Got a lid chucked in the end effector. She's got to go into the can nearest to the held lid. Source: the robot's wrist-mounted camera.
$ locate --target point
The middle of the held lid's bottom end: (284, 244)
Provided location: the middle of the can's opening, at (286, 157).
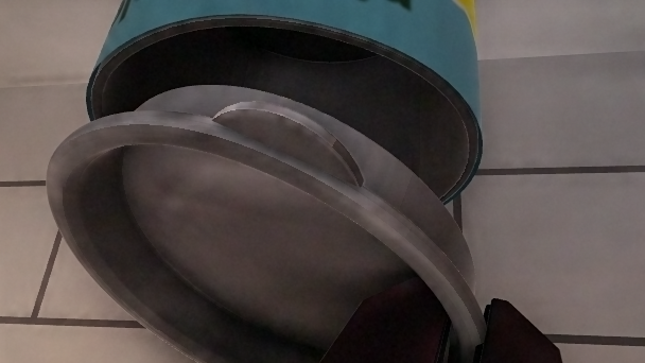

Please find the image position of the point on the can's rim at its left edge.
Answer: (102, 130)
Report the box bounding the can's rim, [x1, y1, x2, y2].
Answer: [101, 29, 470, 229]
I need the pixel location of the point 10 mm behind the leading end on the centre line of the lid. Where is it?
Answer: (256, 296)
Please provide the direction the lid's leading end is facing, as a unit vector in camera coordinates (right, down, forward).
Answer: [0.35, -0.69, 0.63]
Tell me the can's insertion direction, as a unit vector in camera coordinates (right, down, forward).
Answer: [0.08, -0.88, 0.46]
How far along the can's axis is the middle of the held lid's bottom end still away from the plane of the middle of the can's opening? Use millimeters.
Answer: 15.5 mm
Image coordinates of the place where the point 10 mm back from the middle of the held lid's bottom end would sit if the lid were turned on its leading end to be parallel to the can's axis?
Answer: (275, 307)
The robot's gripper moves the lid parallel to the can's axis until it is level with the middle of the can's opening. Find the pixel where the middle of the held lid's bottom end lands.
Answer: (296, 159)
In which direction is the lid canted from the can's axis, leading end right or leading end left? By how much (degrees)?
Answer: 18 deg right
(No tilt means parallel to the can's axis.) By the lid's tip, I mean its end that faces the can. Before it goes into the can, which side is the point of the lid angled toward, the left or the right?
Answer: It's angled toward the right.
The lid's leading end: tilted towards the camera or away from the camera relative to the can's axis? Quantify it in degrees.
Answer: 12 deg away
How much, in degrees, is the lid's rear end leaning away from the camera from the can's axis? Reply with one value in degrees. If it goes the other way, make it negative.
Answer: -12
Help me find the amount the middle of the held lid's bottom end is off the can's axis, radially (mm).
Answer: 1.7
